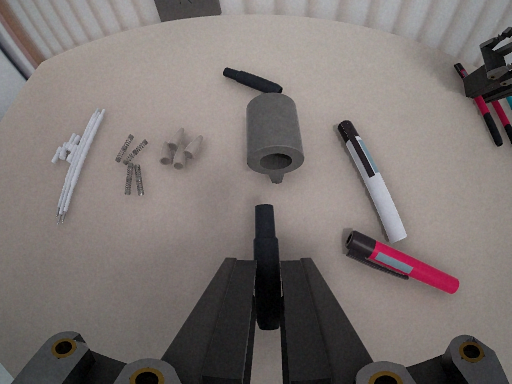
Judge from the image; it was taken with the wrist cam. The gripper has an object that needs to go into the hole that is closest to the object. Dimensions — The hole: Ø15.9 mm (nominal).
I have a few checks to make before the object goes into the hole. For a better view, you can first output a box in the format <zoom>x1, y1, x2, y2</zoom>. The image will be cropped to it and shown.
<zoom>140, 80, 400, 340</zoom>
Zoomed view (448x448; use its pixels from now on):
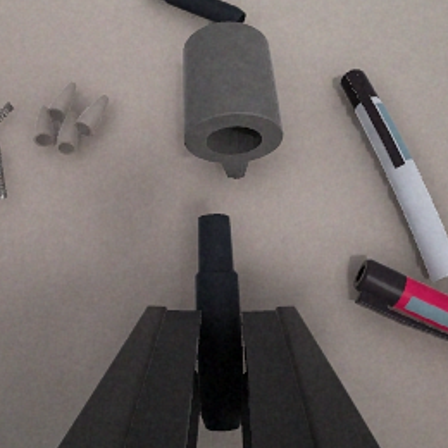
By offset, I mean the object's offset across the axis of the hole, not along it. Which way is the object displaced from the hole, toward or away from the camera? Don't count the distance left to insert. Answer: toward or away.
toward
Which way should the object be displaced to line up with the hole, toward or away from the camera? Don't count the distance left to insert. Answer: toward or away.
away
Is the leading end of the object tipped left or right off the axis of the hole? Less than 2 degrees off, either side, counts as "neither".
neither
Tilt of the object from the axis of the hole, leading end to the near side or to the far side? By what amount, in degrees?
near side, 3 degrees
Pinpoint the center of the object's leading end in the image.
(213, 218)
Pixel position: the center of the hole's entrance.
(233, 141)
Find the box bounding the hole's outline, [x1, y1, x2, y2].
[205, 126, 262, 154]
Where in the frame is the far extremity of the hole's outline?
(234, 154)
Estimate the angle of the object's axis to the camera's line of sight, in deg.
75 degrees
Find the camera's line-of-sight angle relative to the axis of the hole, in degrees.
61 degrees
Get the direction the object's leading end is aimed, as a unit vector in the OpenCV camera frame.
[-0.04, -0.95, 0.32]
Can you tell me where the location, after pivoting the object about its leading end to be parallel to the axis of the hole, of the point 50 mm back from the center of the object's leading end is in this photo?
(221, 428)
